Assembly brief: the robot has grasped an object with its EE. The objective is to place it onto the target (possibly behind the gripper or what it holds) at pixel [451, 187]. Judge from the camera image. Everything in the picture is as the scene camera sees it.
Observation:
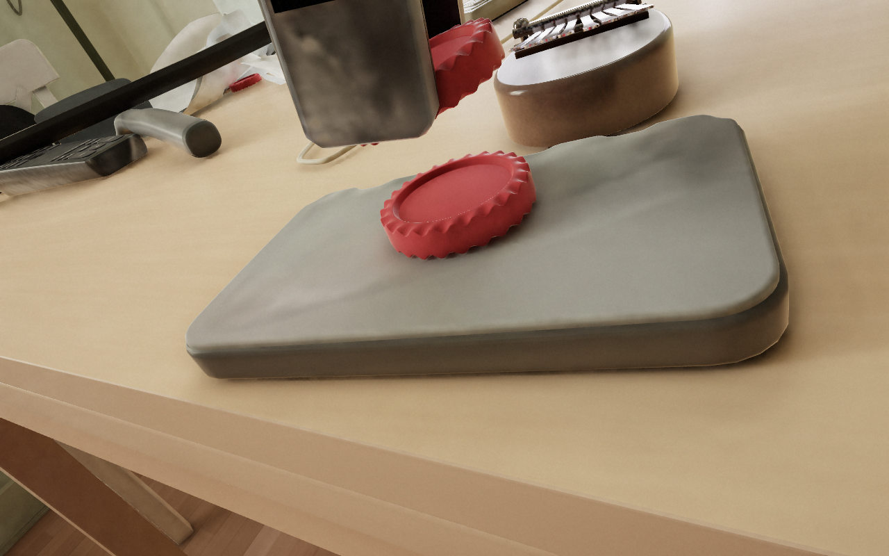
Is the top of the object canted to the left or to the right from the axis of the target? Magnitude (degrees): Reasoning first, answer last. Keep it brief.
Lower end at [427, 97]
10 mm back along its center line: [399, 46]
If it were straight, that would be at [407, 42]
The difference has a component of 8.8 px to the left
At about 5.71 px/mm, that's 8.8 / 5.71 = 1.5 mm
Its top leans asin(1.5 / 10) = 9° that way, so its lower end points to the right
Answer: Left, 9°

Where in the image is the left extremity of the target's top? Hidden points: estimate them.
[378, 215]

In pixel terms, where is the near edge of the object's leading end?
[436, 119]

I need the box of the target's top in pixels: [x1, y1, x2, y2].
[379, 149, 529, 231]

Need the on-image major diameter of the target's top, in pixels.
157 px

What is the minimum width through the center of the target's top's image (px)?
62 px

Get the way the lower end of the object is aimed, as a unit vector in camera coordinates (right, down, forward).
[0.47, 0.72, 0.51]

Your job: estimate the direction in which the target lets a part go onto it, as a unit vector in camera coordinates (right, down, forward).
[0.34, 0.78, 0.52]

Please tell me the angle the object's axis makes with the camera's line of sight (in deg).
77°

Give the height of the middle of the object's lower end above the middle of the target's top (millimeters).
18.2 mm

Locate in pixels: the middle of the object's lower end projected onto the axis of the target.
[419, 101]

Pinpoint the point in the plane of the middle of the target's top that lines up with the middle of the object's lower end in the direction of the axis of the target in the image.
[458, 183]
